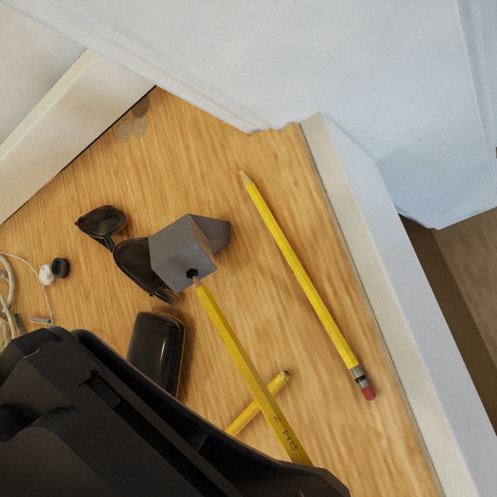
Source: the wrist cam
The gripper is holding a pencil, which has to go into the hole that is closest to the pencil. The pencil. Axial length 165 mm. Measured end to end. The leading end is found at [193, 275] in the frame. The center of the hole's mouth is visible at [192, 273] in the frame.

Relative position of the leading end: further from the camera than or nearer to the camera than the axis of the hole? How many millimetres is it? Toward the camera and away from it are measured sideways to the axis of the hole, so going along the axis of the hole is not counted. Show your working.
Leading end at [193, 275], hole at [192, 273]
Gap along the axis ≈ 2.2 mm
Pushed straight in, it lands at [192, 273]
Its miss has a component of 0.1 px further from the camera
Scale that way ≈ 1.28 px/mm
Offset = 0.1 / 1.28 = 0.1 mm
Answer: 0.1 mm further
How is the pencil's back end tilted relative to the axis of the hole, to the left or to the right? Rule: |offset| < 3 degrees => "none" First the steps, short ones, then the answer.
Leading end at [193, 275]
50 mm back along its center line: [226, 332]
If it were straight, that would be at [207, 334]
The difference has a component of 18.1 px to the right
At about 1.95 px/mm, that's 18.1 / 1.95 = 9.3 mm
Its back end leans asin(9.3 / 50) = 11° that way, so its leading end points to the left
Answer: right
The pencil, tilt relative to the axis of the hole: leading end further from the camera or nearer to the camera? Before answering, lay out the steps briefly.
If it were straight, the pencil would be seen about 38° from end-on
It's seen about 43° from end-on
Its back end leans 43 - 38 = 5° further from the camera, so its leading end points nearer to the camera
Answer: nearer
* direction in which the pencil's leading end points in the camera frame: [-0.44, -0.54, 0.71]
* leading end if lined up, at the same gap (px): [192, 275]
